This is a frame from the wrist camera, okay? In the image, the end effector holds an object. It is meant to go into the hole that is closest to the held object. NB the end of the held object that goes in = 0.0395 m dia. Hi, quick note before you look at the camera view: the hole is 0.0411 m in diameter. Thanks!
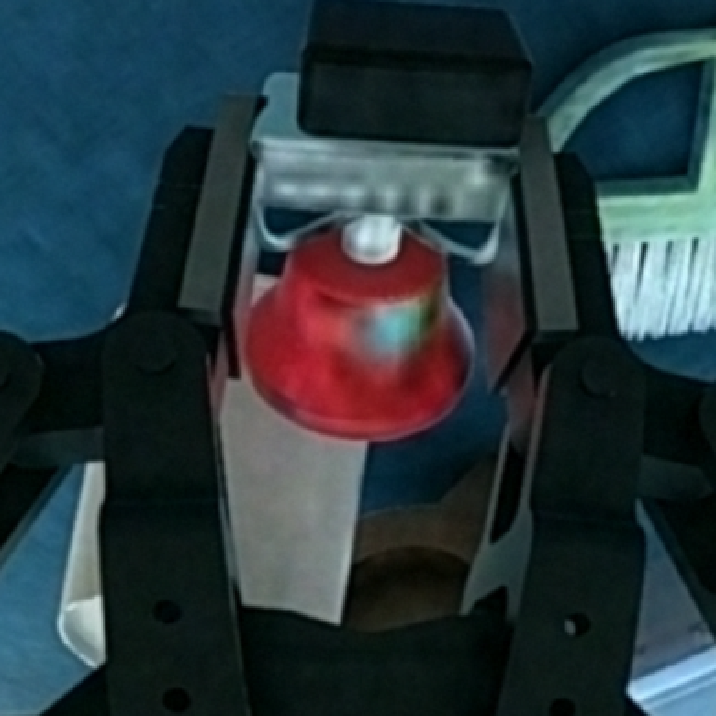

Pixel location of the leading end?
(355, 362)
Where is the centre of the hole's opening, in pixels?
(404, 609)
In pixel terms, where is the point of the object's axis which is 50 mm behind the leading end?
(385, 117)
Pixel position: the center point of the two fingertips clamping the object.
(378, 173)
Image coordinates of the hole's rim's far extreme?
(382, 550)
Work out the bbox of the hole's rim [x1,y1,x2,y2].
[321, 546, 488, 679]
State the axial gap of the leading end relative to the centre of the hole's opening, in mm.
94.0 mm
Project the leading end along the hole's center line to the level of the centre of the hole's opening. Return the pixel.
(437, 607)
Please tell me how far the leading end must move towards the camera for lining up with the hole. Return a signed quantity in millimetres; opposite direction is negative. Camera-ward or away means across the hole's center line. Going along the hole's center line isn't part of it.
-2.4
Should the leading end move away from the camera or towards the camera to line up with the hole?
Away
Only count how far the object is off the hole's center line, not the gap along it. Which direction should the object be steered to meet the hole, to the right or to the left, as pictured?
It should be steered to the left.
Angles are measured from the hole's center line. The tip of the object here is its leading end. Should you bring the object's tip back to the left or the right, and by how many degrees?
The right, 16°
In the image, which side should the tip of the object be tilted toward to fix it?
Right
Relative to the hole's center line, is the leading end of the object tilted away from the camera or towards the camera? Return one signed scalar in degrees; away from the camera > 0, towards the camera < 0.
5
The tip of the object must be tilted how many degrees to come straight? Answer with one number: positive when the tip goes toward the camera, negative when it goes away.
+5°
